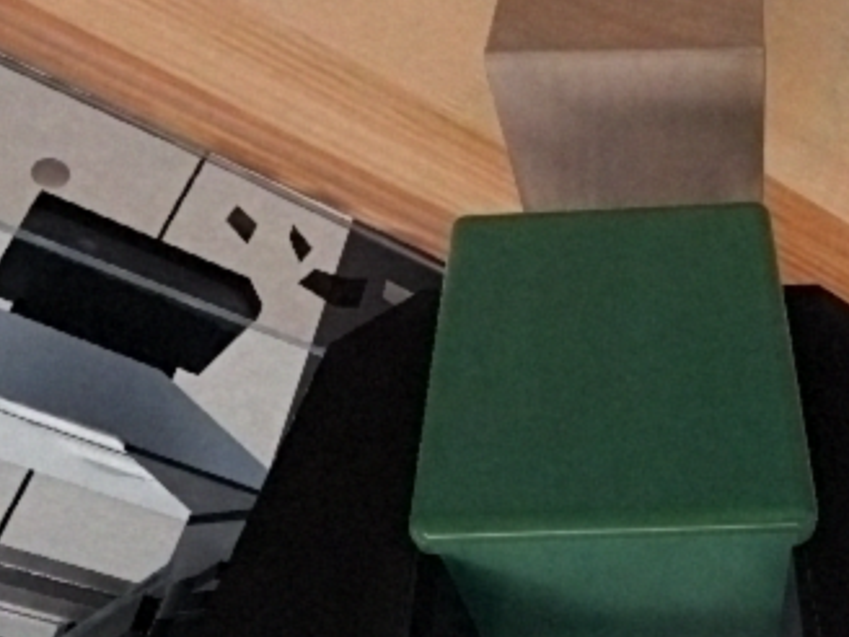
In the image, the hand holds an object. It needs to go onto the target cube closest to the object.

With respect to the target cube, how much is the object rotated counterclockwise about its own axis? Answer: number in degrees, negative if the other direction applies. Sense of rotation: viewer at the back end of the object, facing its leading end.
-2
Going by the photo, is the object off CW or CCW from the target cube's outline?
It's off 2° CW.
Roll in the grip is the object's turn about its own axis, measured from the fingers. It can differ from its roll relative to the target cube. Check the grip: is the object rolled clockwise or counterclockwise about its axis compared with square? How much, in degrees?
0°
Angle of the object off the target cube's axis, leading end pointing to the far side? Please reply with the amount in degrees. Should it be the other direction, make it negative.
2
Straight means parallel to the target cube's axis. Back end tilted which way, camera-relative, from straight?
Toward the camera.
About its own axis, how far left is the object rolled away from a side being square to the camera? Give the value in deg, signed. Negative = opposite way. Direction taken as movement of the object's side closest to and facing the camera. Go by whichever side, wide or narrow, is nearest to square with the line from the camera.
3
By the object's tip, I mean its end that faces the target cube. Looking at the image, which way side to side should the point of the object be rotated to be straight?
Right
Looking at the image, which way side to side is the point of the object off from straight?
Left
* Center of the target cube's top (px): (632, 147)
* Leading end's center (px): (618, 293)
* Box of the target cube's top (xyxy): [479, 54, 767, 225]
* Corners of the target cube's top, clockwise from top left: (479, 57), (767, 54), (764, 225), (523, 222)
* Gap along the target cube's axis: 19.0 mm
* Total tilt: 5°
